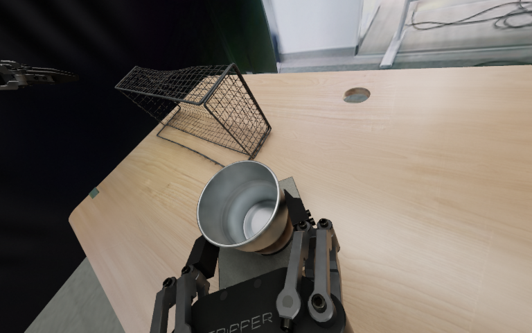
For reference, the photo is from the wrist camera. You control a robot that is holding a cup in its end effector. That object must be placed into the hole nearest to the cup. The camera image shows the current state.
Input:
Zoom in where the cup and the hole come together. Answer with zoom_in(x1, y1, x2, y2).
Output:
zoom_in(220, 160, 340, 280)
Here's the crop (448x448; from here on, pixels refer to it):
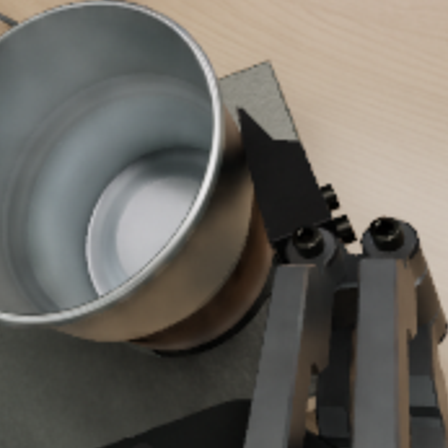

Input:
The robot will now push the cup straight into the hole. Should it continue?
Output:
Yes. It's lined up and straight, so push it straight in.

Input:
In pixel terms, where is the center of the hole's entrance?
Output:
(176, 235)

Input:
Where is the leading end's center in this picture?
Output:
(173, 235)

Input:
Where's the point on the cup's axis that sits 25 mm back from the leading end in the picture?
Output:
(147, 213)

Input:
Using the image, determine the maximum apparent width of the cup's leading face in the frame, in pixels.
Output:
215

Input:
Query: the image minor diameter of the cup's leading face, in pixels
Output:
192

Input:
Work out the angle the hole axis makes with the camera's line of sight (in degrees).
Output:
24

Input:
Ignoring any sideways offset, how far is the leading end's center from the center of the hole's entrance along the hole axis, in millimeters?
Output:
2 mm

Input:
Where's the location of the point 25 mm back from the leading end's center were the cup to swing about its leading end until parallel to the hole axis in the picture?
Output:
(146, 213)

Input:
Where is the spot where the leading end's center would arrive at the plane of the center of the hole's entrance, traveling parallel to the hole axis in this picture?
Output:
(175, 237)
